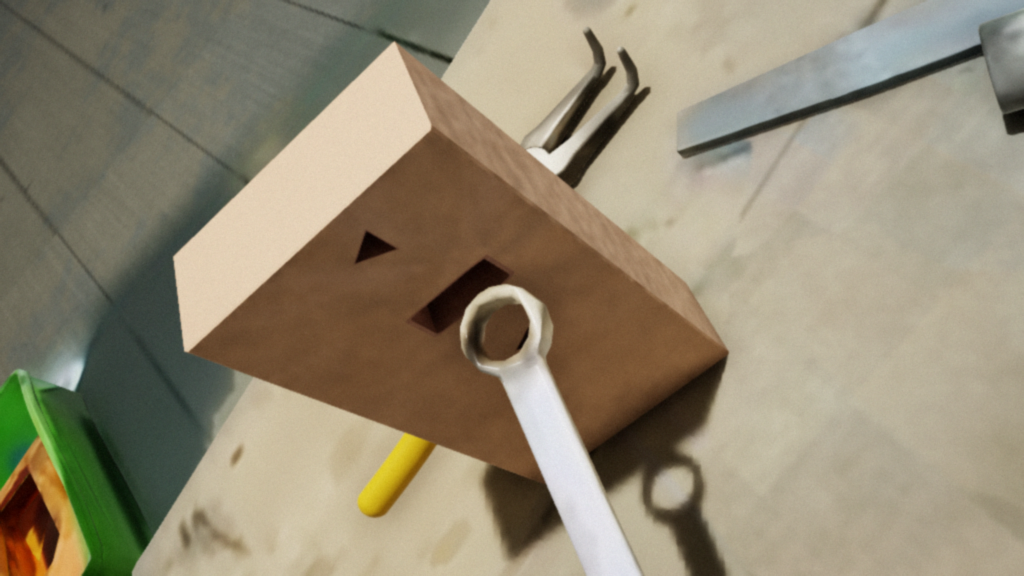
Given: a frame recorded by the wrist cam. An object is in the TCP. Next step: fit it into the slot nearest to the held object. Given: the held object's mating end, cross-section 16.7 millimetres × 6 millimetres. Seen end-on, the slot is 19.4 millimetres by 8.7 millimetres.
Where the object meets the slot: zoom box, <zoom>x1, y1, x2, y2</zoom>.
<zoom>150, 56, 670, 576</zoom>
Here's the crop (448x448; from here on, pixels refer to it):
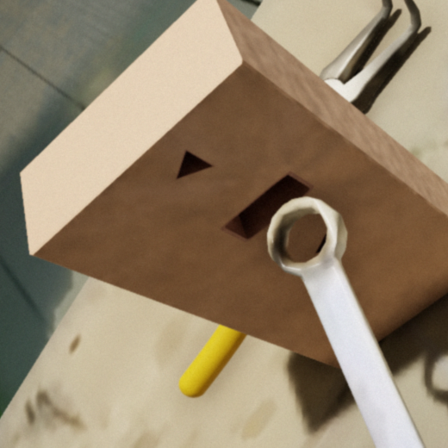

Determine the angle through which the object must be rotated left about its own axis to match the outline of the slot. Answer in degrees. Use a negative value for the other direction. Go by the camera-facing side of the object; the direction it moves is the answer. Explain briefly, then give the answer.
Across its leading end, its midline runs from (273, 216) to (311, 193)
Matched to the slot, that would run from (275, 216) to (310, 192)
So it's rolled about 7° right
=> 7

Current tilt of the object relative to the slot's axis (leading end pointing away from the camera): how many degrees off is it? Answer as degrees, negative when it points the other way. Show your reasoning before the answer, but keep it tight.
If it were straight, the object would be seen about 51° from end-on
It's seen about 67° from end-on
Its back end leans 67 - 51 = 16° farther from the camera, so its leading end points closer to the camera
=> -16

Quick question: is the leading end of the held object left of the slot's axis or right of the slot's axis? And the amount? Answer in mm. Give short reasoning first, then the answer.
Leading end at (292, 204), slot at (267, 208)
Gap along the axis ≈ 3.6 mm
Pushed straight in, it lands at (287, 193)
Its miss has a component of 24.4 px right
Scale that way ≈ 4.53 px/mm
Offset = 24.4 / 4.53 = 5.4 mm
=> 5.4 mm right

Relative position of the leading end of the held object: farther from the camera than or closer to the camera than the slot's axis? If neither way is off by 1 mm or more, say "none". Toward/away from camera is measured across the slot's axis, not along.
Closer

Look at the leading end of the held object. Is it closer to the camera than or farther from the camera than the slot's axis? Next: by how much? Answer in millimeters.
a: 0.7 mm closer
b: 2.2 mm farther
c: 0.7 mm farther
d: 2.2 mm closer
d

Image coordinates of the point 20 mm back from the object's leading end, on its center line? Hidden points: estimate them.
(329, 286)

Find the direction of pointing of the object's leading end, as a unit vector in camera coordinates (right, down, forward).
[-0.39, -0.84, 0.38]
